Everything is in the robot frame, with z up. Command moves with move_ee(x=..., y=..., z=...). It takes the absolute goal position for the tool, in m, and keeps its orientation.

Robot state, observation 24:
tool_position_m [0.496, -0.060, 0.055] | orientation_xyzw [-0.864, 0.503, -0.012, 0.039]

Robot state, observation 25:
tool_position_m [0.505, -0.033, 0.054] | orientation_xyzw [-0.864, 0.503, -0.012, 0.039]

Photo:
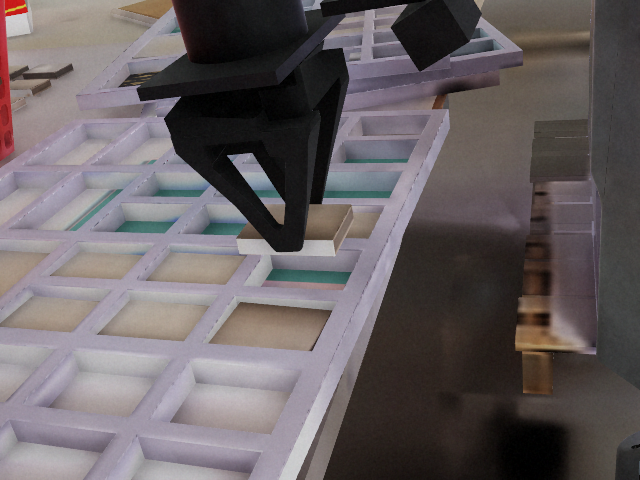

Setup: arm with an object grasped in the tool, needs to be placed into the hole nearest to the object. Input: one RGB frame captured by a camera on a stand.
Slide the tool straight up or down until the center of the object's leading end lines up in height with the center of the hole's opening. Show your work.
Now at [0.505, -0.033, 0.054]
Move by [0.000, 0.000, -0.020]
x: 0.505 + 0.000 = 0.505
y: -0.033 + 0.000 = -0.033
z: 0.054 - 0.020 = 0.034
Answer: move_ee(x=0.505, y=-0.033, z=0.034)
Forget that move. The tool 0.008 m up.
move_ee(x=0.505, y=-0.033, z=0.062)
